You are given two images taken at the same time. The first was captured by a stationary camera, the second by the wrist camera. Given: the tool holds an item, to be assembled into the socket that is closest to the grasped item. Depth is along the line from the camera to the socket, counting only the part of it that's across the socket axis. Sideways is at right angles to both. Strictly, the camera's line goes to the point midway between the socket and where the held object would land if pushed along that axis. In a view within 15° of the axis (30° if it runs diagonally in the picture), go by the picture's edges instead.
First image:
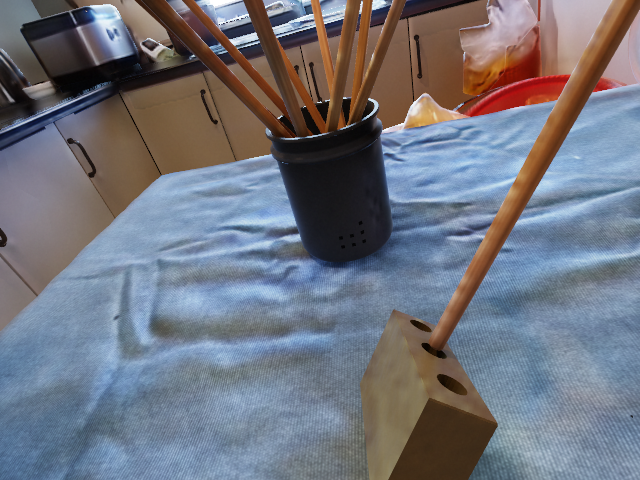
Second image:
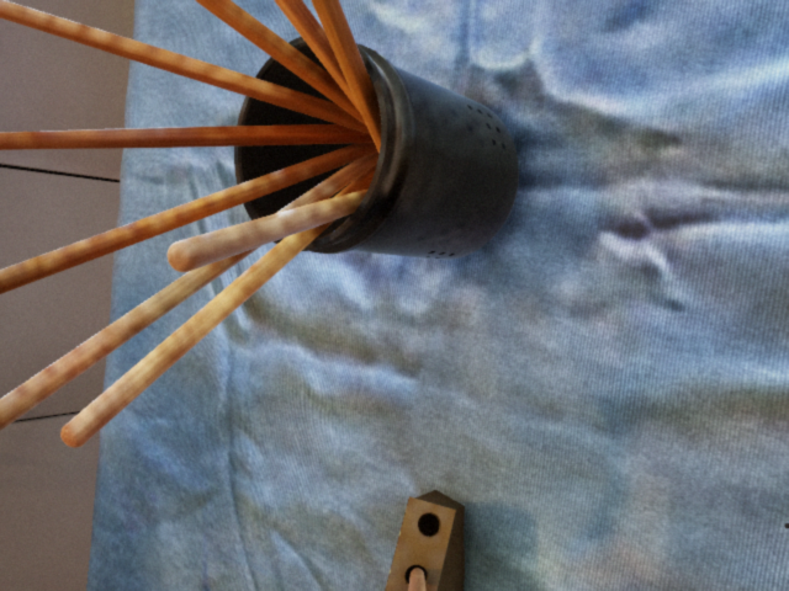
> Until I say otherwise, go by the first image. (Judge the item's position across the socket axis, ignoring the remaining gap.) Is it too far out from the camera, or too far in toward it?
Too far out from the camera, 1.0 mm.
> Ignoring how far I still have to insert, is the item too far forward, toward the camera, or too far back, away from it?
It's too far back.
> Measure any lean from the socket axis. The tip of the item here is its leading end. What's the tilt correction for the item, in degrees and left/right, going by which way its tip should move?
3° right
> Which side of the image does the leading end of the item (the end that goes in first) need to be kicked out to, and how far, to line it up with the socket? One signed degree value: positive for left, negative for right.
-3°
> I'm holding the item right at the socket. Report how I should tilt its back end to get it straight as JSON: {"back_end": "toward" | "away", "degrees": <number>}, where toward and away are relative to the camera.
{"back_end": "away", "degrees": 4}
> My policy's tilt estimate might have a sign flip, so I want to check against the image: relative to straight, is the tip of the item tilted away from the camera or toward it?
The tip is tilted away from the camera.
